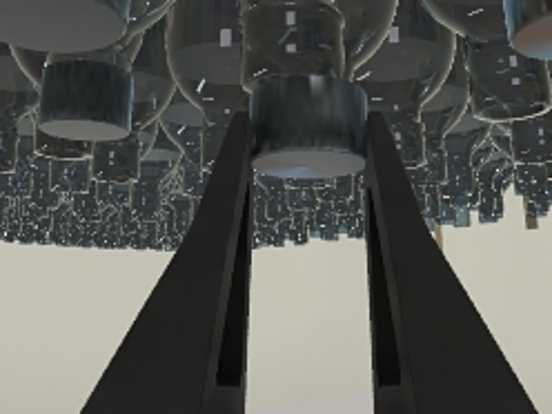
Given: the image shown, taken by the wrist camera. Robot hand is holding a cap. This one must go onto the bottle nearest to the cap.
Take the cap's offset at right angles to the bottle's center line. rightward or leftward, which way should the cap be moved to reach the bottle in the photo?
leftward
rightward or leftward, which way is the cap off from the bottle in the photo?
rightward
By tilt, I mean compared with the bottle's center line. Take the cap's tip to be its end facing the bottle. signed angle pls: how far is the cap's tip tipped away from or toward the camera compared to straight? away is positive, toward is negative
+4°
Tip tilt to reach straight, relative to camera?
4° toward the camera.
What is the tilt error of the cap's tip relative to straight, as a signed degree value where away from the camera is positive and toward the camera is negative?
+4°
